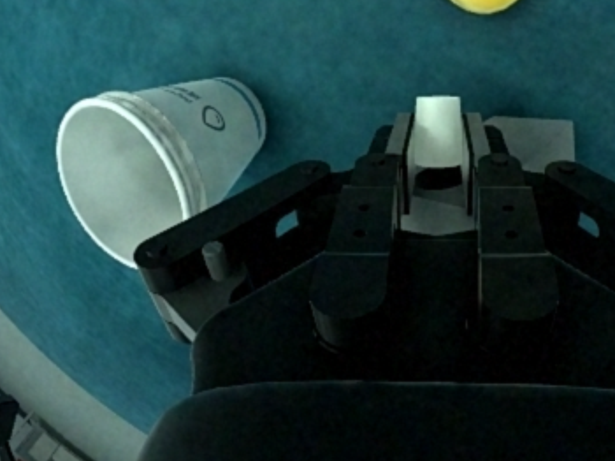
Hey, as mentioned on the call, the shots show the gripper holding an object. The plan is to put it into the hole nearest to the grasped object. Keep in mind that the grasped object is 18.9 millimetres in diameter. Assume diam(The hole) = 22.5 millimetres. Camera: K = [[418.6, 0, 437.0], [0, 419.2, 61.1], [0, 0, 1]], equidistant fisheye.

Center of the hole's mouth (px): [441, 176]
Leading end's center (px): [438, 162]
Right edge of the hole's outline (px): [471, 171]
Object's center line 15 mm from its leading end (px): [438, 122]
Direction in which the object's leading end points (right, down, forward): [0.01, 1.00, -0.03]
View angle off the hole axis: 66 degrees
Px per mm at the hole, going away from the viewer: 1.1
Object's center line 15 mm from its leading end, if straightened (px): [432, 124]

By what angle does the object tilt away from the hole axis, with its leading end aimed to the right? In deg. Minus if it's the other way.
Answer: -8

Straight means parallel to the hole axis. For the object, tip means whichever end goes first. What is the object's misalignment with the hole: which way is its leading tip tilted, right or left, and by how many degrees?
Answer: Left, 8 degrees

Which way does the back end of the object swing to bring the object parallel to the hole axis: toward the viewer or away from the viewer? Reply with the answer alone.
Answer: Toward
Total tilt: 13 degrees
